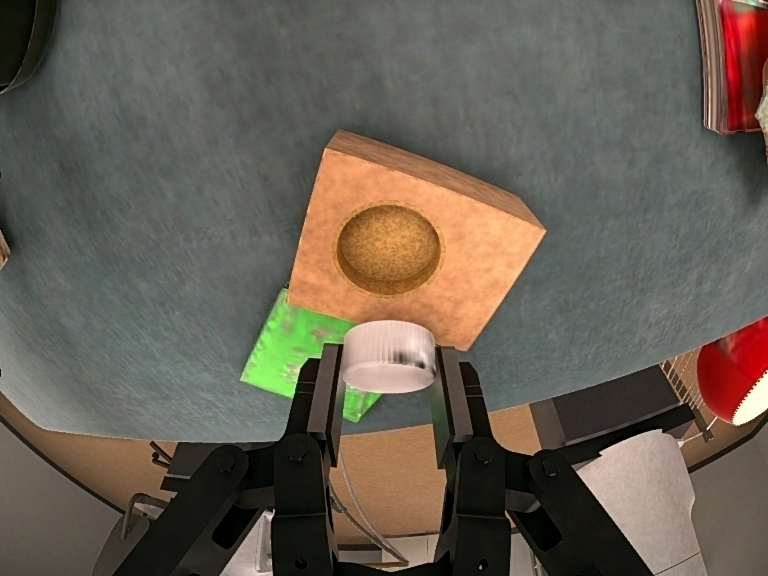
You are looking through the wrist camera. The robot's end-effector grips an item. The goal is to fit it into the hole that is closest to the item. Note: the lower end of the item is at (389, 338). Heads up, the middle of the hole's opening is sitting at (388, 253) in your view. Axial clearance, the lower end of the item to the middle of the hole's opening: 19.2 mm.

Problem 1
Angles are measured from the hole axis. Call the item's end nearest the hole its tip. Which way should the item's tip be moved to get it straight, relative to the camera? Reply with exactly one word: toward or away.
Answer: away
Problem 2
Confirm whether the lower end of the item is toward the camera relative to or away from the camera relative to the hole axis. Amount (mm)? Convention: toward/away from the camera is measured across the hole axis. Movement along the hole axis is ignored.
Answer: Away, 23.5 mm
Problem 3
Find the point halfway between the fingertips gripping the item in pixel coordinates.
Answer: (388, 375)
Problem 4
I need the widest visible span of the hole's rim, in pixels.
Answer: 104 px
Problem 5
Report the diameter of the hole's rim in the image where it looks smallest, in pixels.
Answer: 89 px
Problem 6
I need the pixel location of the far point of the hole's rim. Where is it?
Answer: (388, 295)
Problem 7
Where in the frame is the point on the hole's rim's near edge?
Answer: (388, 204)
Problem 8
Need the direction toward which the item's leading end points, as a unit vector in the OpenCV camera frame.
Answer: [0.02, -0.83, 0.55]
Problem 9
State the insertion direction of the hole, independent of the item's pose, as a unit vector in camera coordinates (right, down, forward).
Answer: [0.01, -0.59, 0.81]
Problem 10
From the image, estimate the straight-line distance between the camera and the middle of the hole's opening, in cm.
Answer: 12.5 cm
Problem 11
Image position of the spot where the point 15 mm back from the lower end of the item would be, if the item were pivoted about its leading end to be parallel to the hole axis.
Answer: (389, 370)
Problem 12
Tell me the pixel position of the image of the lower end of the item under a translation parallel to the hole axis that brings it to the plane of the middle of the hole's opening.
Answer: (389, 304)
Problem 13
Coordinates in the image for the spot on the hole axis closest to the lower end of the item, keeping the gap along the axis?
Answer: (388, 284)
